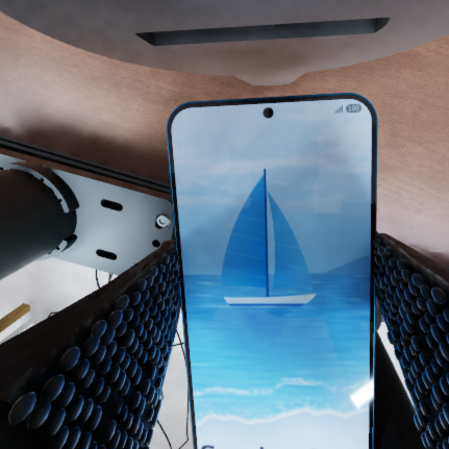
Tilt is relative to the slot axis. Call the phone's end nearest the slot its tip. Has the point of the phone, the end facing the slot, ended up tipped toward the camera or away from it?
Away from it

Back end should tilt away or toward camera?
away

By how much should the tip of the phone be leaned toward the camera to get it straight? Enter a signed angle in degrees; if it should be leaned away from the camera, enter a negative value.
7°

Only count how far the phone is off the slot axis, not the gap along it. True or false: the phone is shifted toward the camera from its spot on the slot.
False

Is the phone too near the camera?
No

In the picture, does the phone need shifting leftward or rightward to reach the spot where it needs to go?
It needs shifting leftward.
